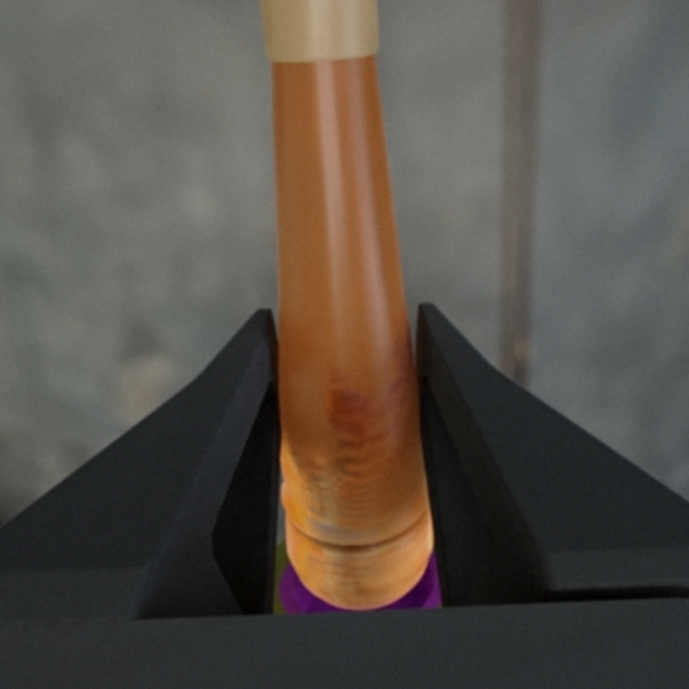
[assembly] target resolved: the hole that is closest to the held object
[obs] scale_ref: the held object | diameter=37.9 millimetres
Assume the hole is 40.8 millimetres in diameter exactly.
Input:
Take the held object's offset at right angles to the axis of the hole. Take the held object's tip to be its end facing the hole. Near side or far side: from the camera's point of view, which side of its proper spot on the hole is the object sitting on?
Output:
Near side

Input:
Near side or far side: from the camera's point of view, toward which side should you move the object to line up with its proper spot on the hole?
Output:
Far side

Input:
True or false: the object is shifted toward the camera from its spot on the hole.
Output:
True

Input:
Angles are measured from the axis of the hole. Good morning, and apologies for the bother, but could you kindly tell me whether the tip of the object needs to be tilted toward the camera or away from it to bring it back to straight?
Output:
Toward

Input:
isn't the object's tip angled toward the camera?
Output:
no

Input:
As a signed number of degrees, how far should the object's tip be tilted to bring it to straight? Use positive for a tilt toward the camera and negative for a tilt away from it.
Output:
+11°
